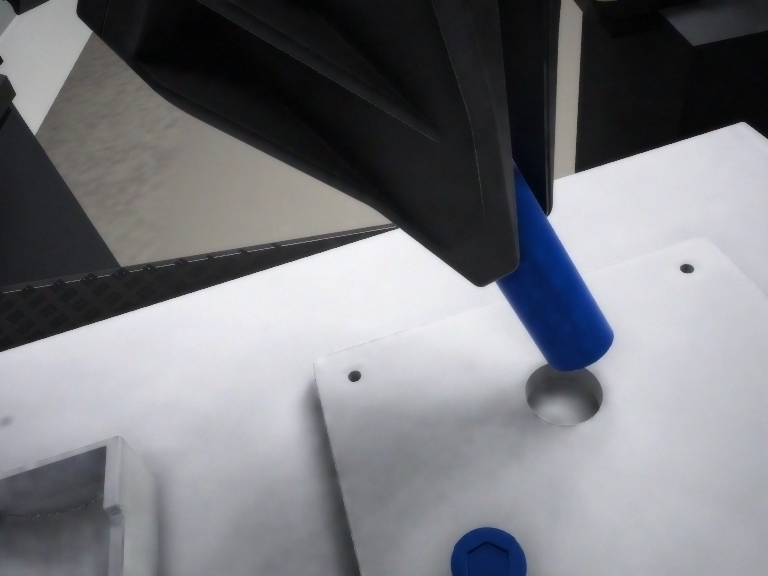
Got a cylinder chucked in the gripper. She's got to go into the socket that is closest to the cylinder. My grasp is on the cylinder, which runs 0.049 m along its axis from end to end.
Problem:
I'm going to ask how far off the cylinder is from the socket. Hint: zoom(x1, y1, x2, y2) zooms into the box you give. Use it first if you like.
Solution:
zoom(480, 230, 730, 480)
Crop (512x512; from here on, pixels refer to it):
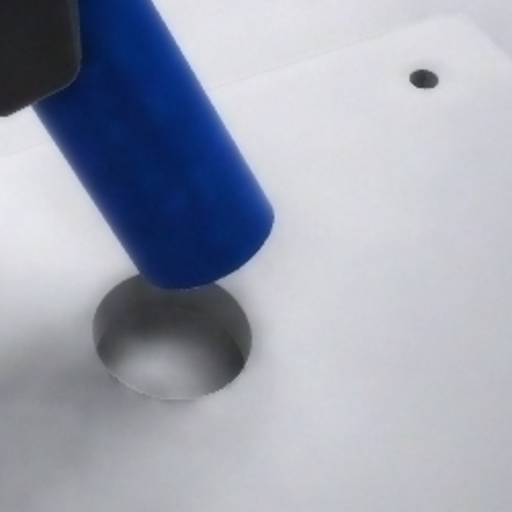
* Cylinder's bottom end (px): (205, 240)
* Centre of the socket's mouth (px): (170, 331)
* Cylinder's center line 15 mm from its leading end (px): (142, 138)
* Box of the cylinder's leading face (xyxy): [138, 190, 275, 293]
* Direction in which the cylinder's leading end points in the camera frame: [0.55, 0.75, 0.36]
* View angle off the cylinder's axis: 55°
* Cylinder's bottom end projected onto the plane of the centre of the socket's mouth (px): (201, 290)
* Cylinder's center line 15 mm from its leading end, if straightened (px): (212, 149)
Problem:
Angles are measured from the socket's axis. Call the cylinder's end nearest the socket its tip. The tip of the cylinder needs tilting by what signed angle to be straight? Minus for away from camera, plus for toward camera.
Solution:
-12°
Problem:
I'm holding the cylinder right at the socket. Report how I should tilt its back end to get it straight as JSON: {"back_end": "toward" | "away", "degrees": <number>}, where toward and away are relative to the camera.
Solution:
{"back_end": "toward", "degrees": 12}
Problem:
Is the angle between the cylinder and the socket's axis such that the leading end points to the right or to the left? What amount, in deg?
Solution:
28° right
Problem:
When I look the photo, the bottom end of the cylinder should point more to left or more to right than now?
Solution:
left
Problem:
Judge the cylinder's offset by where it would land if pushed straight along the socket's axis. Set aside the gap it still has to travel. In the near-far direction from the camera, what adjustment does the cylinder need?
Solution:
Move it nearer the camera.
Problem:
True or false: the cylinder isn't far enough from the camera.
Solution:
False
